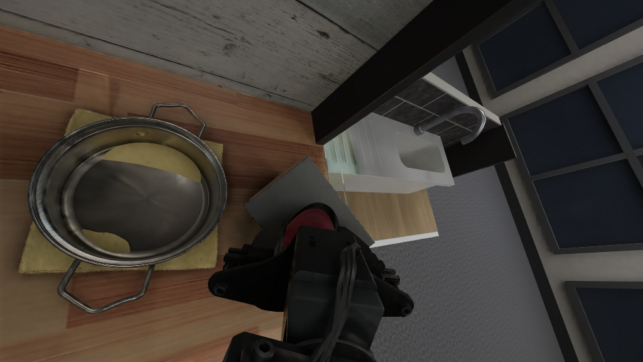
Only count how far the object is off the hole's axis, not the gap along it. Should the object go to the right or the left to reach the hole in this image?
The right

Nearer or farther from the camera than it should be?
farther

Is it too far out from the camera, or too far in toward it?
Too far out from the camera, 2.5 mm.

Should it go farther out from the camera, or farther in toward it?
Farther in toward the camera, 2.5 mm.
